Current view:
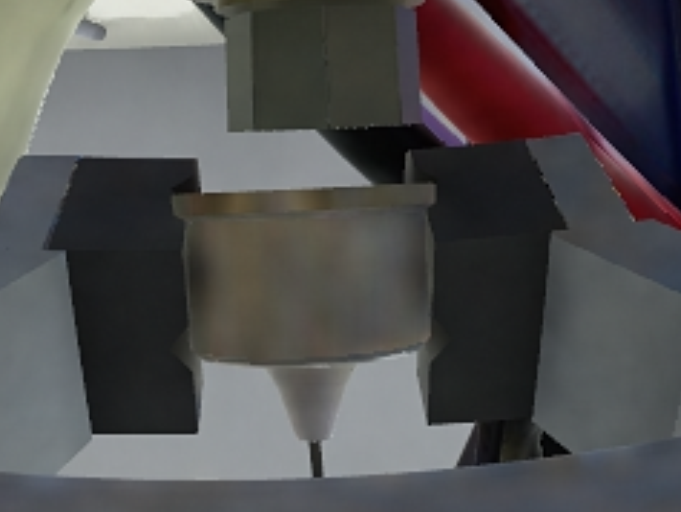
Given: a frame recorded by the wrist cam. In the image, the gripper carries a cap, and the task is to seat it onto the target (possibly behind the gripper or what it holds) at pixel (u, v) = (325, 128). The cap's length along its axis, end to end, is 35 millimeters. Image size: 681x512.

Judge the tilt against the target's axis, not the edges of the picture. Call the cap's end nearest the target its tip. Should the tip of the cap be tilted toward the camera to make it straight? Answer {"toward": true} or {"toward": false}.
{"toward": true}
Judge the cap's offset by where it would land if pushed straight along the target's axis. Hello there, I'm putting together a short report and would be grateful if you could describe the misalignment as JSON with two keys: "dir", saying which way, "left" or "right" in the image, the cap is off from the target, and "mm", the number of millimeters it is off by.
{"dir": "left", "mm": 1.8}
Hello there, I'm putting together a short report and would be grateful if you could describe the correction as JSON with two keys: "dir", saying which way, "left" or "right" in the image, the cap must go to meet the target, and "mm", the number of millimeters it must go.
{"dir": "right", "mm": 1.8}
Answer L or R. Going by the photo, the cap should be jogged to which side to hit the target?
R
